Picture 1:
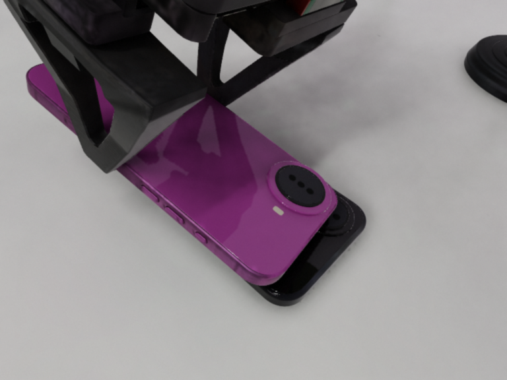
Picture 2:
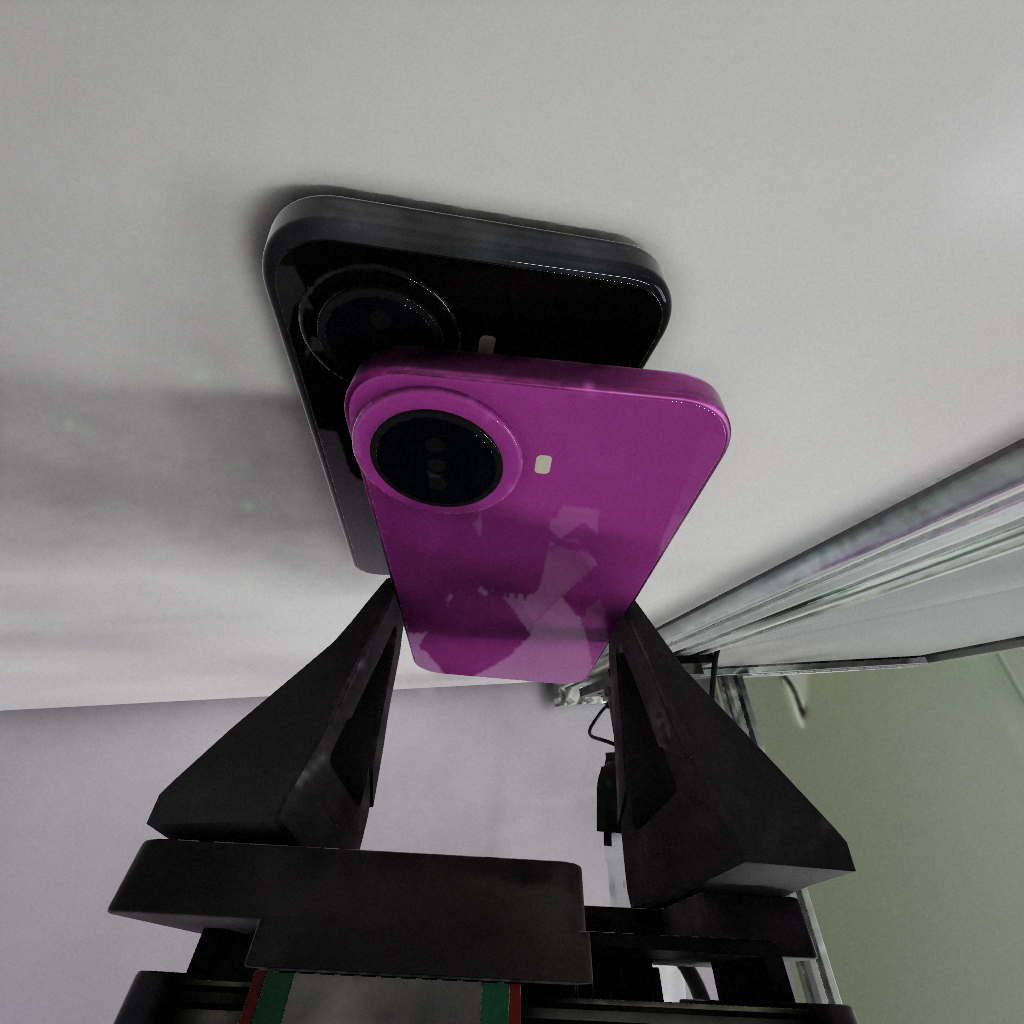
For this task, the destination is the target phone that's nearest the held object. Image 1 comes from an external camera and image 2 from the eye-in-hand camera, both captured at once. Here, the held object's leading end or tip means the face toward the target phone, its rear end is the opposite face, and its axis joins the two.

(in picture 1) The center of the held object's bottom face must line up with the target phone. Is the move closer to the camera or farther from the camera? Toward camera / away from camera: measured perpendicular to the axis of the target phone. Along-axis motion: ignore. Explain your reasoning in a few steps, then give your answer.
Picture 1: leading end at (185, 147), target phone at (226, 172)
Picture 2: leading end at (514, 573), target phone at (454, 492)
Let g be the gap along the axis, d the offset away from picture 1's camera, and s the offset to the right in picture 1
s ≈ -20.4 mm
In picture 1 it looks 10.9 mm out along the axis: 0.7 g + 0.71 d + 0.05 s = 10.9
In picture 2 it looks 17.4 mm across the axis (right is positive): -0.73 d - 0.68 s = 17.4
Solving: g = 21.9 mm, d = -4.8 mm
So: Farther
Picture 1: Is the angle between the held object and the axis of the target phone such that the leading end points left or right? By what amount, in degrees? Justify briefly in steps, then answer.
Leading end at (185, 147)
10 mm back along its center line: (189, 132)
If it were straight, that would be at (184, 131)
The difference has a component of 5.2 px right
At about 2.19 px/mm, that's 5.2 / 2.19 = 2.4 mm
Its rear end leans asin(2.4 / 10) = 14° that way, so its leading end points left
So: 14° left
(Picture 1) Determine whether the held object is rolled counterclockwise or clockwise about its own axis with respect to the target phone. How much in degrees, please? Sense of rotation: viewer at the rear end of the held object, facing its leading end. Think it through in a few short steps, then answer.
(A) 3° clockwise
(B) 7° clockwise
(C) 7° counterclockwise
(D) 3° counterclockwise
Across its leading end, its midline runs from (83, 65) to (306, 244)
Matched to the target phone, that would run from (98, 62) to (296, 256)
So it's rolled about 7° counterclockwise
So: C
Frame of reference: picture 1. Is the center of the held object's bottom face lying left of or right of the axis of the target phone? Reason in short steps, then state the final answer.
Leading end at (185, 147), target phone at (226, 172)
Gap along the axis ≈ 22.1 mm
Pushed straight on, it lands at (187, 179)
Its miss has a component of 38.3 px left
Scale that way ≈ 1.88 px/mm
Offset = 38.3 / 1.88 = 20.4 mm
So: Left
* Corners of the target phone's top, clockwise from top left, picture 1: (91, 134), (188, 89), (376, 215), (288, 310)
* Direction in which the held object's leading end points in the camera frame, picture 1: [-0.33, 0.64, 0.70]
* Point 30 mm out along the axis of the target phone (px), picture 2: (456, 589)
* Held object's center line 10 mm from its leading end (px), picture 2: (512, 603)
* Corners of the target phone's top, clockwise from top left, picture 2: (236, 212), (701, 282), (520, 576), (355, 576)
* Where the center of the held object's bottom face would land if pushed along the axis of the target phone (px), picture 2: (508, 509)
